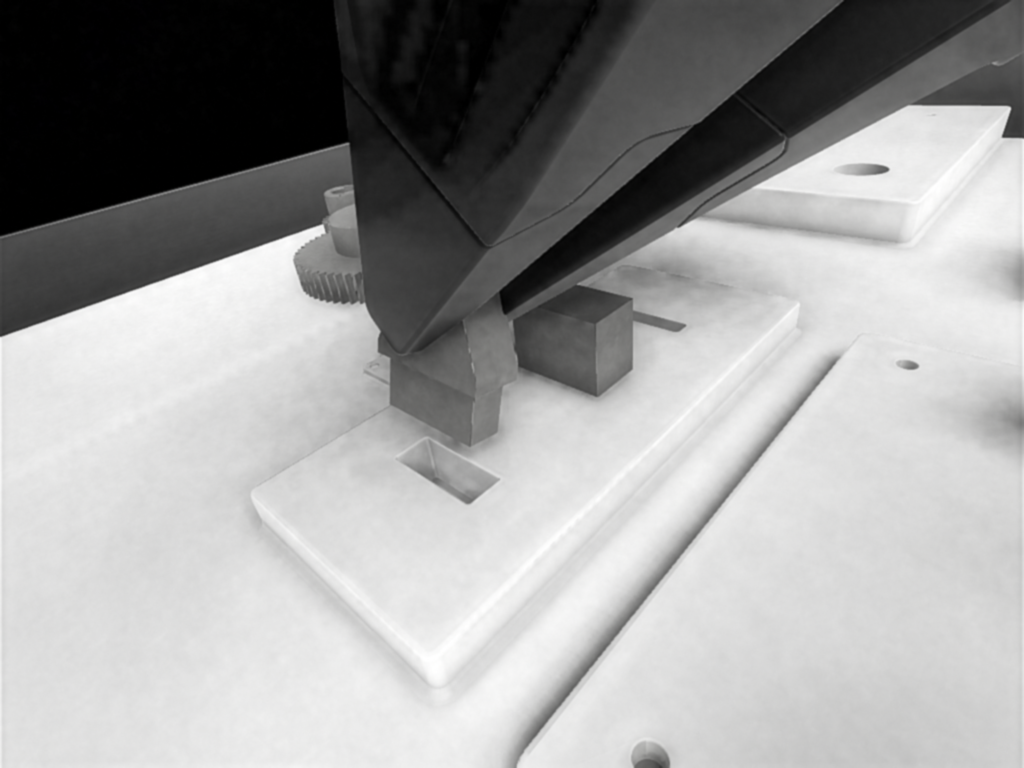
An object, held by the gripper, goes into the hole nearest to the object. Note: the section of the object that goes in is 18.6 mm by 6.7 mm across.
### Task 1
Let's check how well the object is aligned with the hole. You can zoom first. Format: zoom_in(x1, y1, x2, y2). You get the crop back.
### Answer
zoom_in(320, 270, 630, 580)
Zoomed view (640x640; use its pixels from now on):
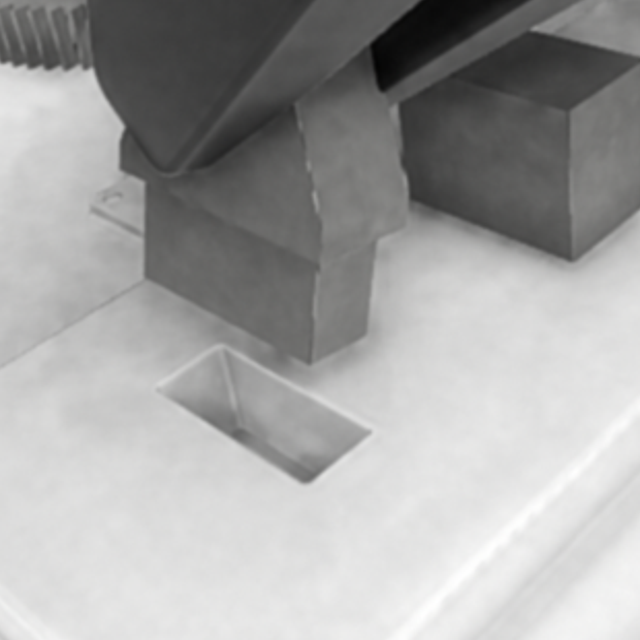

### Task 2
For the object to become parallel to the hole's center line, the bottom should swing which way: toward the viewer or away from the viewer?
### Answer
Away

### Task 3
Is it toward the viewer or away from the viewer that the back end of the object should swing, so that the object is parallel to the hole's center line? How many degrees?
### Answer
5° toward

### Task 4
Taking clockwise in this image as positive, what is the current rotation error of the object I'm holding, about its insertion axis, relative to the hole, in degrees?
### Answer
-5°

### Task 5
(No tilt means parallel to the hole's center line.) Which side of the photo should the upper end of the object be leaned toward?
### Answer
The left.

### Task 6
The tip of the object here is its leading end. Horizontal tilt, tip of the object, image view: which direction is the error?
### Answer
Left

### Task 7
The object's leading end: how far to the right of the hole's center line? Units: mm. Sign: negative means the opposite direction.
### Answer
1

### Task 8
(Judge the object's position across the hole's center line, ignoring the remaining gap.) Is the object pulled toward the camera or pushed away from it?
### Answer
pushed

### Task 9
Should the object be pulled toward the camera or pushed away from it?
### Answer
pulled

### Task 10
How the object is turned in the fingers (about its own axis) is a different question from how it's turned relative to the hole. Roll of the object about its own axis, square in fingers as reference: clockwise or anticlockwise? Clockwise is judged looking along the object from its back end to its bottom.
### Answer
Anticlockwise

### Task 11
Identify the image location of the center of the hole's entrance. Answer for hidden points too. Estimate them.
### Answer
(259, 407)

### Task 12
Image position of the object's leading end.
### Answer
(252, 305)

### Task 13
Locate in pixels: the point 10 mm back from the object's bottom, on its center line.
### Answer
(259, 191)

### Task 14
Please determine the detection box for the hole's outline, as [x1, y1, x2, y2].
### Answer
[153, 342, 374, 484]

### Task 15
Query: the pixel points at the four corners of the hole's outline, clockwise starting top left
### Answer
(153, 387), (219, 342), (374, 429), (306, 484)

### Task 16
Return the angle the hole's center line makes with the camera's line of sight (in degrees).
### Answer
50

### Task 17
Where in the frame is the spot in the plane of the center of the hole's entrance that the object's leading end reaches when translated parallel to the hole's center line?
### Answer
(272, 396)
